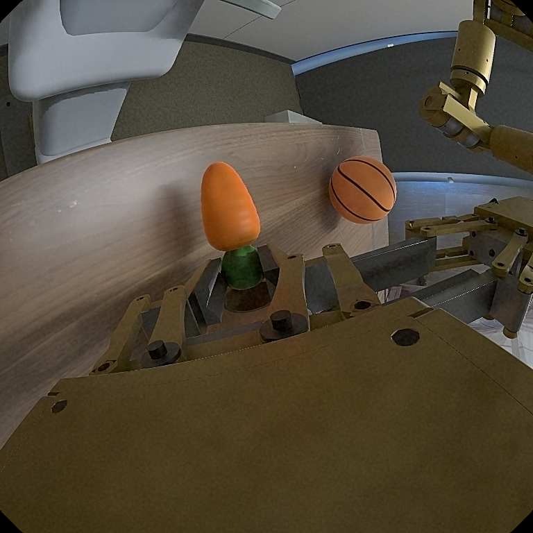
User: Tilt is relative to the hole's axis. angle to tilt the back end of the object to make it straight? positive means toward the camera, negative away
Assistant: +13.3°

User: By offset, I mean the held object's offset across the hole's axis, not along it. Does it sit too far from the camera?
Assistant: Yes.

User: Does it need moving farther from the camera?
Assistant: No.
